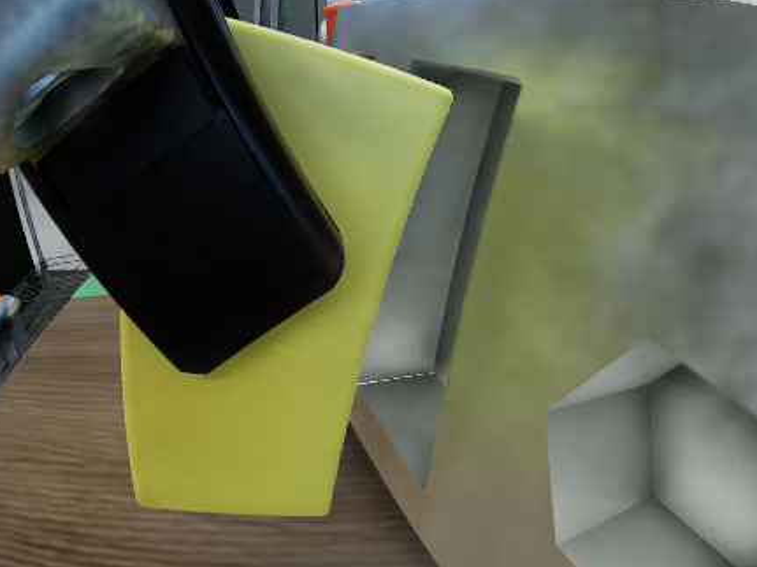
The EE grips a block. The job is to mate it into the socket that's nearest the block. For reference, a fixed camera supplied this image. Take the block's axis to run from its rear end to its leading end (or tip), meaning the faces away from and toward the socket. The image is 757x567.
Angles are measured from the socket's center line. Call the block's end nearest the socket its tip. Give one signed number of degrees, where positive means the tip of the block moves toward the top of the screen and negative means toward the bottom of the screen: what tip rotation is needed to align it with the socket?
12
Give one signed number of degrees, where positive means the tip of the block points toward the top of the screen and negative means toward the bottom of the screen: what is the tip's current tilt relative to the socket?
-12
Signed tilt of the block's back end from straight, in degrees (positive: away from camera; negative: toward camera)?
+5°
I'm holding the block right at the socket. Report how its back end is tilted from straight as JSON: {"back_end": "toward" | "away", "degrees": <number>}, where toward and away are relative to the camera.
{"back_end": "away", "degrees": 5}
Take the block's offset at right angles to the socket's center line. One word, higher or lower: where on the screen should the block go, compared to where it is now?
higher
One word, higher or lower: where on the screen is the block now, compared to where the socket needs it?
lower
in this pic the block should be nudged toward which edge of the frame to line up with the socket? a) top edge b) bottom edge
a
